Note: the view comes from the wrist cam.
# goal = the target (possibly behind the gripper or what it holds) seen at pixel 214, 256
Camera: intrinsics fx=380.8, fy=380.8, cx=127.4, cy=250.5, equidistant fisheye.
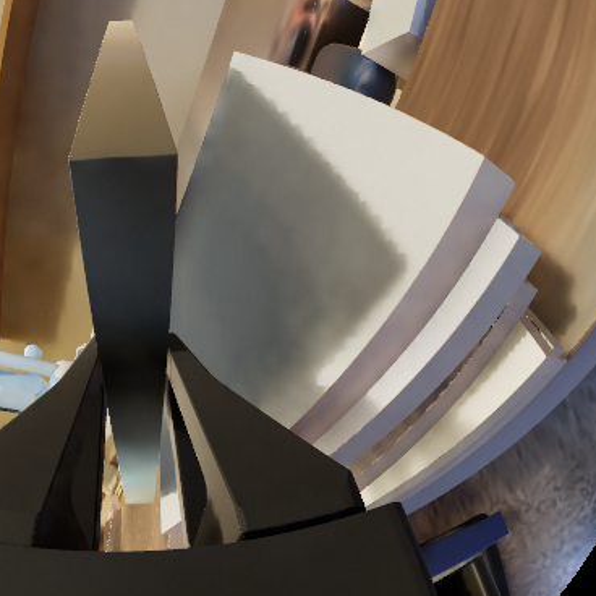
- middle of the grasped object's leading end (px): (144, 239)
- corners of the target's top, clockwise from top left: (233, 50), (485, 154), (161, 535), (152, 278)
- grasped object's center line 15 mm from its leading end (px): (120, 240)
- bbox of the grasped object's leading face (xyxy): [132, 20, 178, 503]
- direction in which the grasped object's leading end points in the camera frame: [1.00, -0.04, -0.01]
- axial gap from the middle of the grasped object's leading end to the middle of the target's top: 43 mm
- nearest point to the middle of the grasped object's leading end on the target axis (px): (148, 240)
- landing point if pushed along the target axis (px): (207, 254)
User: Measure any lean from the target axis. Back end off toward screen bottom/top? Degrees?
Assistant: Toward screen bottom, 15.6°
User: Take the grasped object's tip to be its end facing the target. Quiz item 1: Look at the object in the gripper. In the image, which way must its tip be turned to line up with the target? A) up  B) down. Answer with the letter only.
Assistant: B
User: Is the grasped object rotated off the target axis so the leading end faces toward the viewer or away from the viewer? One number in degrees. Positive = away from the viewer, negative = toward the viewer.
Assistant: -6.8
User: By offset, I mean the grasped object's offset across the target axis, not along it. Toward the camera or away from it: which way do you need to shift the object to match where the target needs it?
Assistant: Toward
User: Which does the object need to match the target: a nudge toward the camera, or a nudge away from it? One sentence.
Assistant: It needs a nudge toward the camera.
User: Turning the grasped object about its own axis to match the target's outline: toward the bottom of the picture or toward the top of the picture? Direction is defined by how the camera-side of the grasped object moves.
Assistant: up
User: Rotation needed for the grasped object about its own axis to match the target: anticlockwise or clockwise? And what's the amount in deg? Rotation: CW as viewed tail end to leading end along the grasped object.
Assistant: anticlockwise, 6.1°
